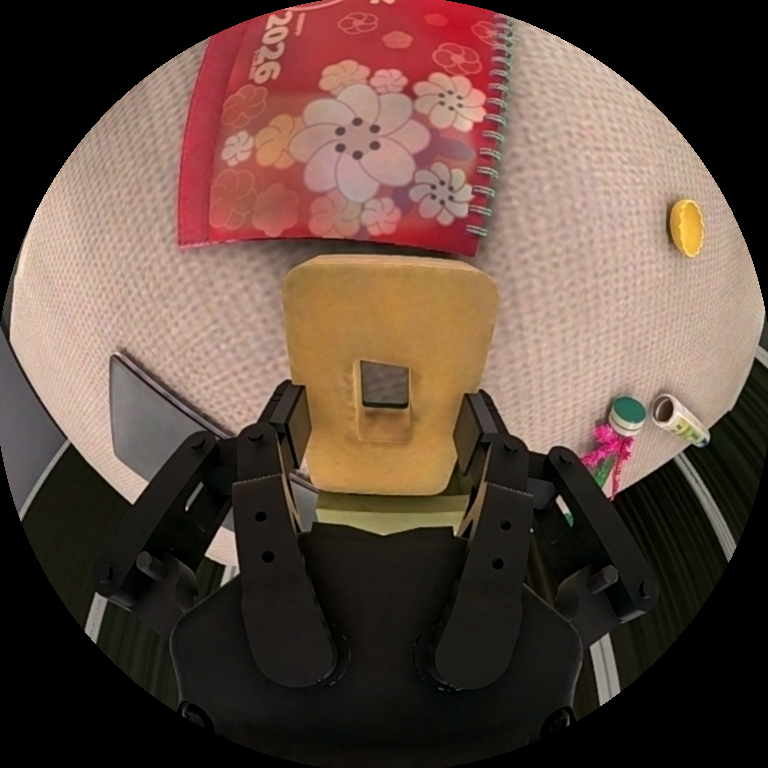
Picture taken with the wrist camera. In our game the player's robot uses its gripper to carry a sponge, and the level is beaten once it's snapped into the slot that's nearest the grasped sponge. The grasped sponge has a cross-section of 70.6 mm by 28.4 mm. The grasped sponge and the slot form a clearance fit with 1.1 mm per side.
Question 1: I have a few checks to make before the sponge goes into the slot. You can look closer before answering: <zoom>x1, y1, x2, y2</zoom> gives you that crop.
<zoom>160, 160, 510, 510</zoom>
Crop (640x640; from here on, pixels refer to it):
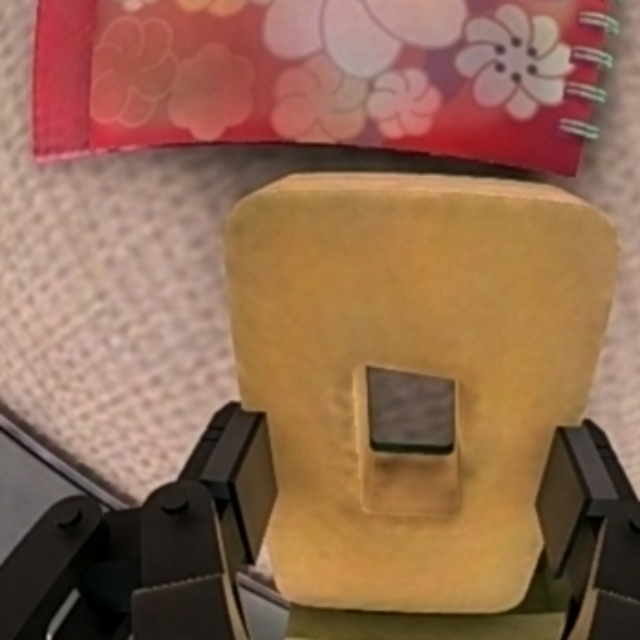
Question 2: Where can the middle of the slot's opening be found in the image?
(460, 574)
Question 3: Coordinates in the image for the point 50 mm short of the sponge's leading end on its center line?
(407, 448)
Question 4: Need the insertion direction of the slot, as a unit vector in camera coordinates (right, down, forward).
[-0.08, 0.82, 0.56]
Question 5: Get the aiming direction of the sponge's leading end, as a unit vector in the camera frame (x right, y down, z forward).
[-0.05, 0.83, 0.55]
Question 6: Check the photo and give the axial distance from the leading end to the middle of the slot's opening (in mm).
1 mm
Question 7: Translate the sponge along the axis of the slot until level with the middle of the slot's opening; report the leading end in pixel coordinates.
(400, 577)
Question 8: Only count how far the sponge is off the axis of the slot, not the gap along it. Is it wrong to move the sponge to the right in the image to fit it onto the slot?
No
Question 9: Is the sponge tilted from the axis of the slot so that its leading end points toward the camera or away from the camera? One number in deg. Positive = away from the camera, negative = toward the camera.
-0.5
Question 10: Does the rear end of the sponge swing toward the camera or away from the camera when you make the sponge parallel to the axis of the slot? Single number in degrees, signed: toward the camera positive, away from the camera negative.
0.5
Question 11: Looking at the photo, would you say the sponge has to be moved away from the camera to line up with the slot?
Yes
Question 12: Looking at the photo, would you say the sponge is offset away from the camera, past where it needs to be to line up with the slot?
No
